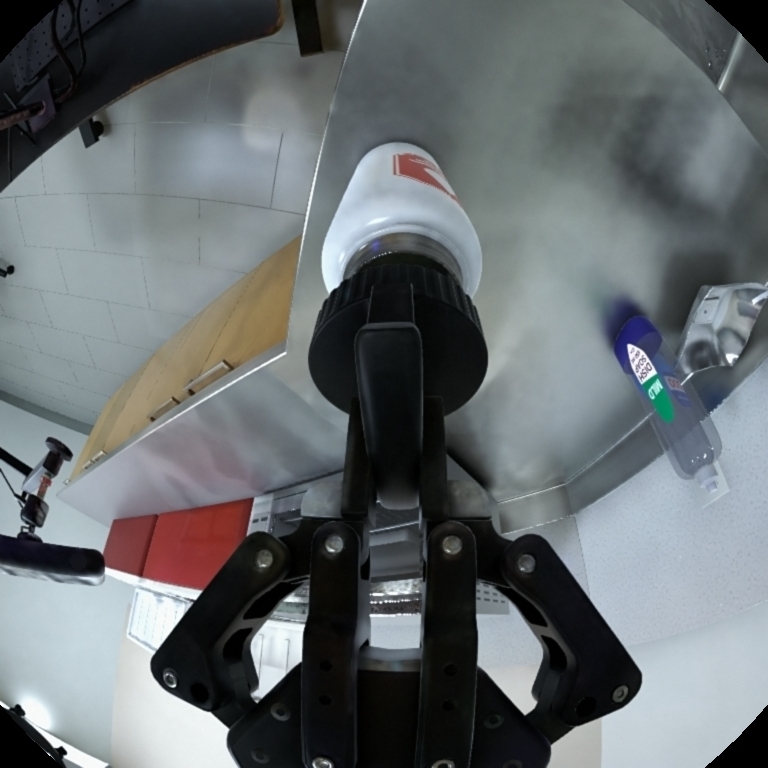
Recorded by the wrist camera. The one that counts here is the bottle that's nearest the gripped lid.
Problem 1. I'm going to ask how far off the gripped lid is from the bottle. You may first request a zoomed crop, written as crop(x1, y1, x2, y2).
crop(250, 140, 660, 550)
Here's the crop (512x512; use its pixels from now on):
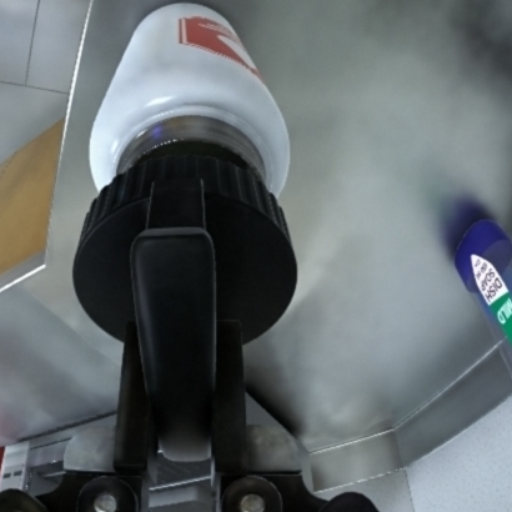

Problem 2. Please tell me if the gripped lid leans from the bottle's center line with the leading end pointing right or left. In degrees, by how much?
0°

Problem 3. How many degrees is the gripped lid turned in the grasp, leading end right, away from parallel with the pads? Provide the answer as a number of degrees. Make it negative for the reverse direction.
-1

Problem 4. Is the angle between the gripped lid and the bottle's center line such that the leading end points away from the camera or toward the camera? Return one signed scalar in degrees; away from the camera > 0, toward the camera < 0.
+1
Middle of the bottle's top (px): (191, 205)
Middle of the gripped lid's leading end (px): (185, 246)
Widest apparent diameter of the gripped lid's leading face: 204 px
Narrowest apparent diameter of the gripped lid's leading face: 161 px
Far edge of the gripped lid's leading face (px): (187, 315)
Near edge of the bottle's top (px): (190, 136)
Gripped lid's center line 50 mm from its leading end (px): (184, 370)
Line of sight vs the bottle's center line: 34°
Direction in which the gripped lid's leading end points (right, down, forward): [0.03, -0.72, 0.69]
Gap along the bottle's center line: 23.6 mm
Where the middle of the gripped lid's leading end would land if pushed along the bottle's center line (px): (184, 206)
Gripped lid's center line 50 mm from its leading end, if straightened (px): (186, 372)
